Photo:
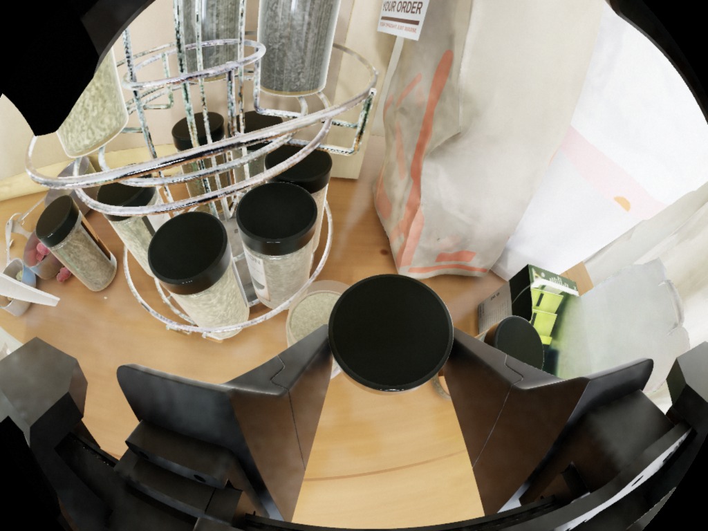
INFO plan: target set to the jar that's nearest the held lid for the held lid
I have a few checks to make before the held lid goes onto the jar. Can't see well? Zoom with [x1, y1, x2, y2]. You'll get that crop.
[240, 240, 480, 480]
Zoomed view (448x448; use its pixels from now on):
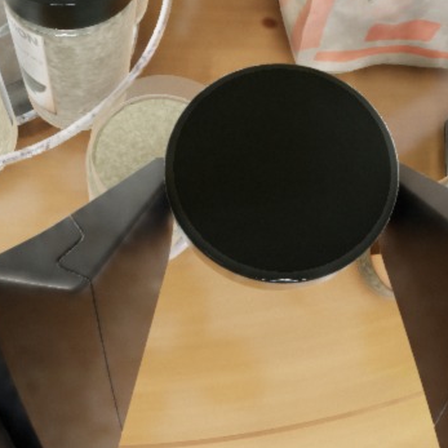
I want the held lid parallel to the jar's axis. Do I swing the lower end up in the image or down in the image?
up
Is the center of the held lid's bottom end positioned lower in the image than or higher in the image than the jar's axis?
lower
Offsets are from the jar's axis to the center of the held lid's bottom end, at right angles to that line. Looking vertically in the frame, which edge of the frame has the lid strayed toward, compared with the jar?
The bottom edge
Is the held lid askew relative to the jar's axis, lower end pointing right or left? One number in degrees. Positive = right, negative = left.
13
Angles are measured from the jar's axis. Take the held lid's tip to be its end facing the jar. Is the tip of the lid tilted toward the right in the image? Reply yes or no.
yes
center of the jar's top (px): (163, 159)
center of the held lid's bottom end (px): (278, 184)
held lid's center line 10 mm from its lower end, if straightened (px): (294, 169)
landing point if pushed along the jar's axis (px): (234, 222)
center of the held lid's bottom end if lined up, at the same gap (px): (183, 101)
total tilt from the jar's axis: 13°
